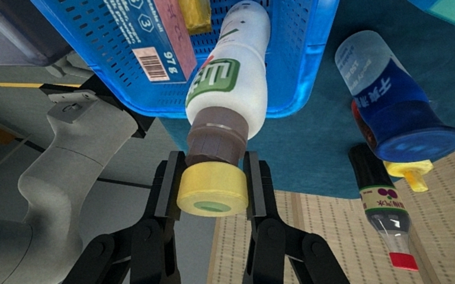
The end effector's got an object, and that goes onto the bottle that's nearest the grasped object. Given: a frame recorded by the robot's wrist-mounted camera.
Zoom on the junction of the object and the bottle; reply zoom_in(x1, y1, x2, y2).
zoom_in(160, 130, 270, 240)
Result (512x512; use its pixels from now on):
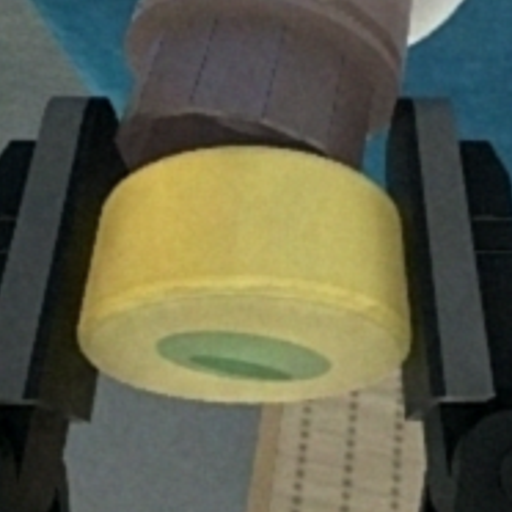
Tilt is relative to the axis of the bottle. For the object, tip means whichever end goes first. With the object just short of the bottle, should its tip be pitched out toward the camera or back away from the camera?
Out toward the camera
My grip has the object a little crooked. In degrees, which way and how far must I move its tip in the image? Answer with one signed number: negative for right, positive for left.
-9°
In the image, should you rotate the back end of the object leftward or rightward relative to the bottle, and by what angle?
Leftward, 9°
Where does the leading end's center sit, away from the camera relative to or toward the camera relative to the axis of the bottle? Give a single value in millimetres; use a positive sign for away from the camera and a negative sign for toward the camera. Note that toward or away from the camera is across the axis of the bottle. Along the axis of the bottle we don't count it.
+2.9
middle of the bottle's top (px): [237, 173]
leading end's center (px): [253, 223]
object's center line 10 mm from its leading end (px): [249, 294]
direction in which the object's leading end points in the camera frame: [-0.01, -0.76, 0.65]
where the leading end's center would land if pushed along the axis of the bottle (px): [261, 187]
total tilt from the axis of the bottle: 12 degrees
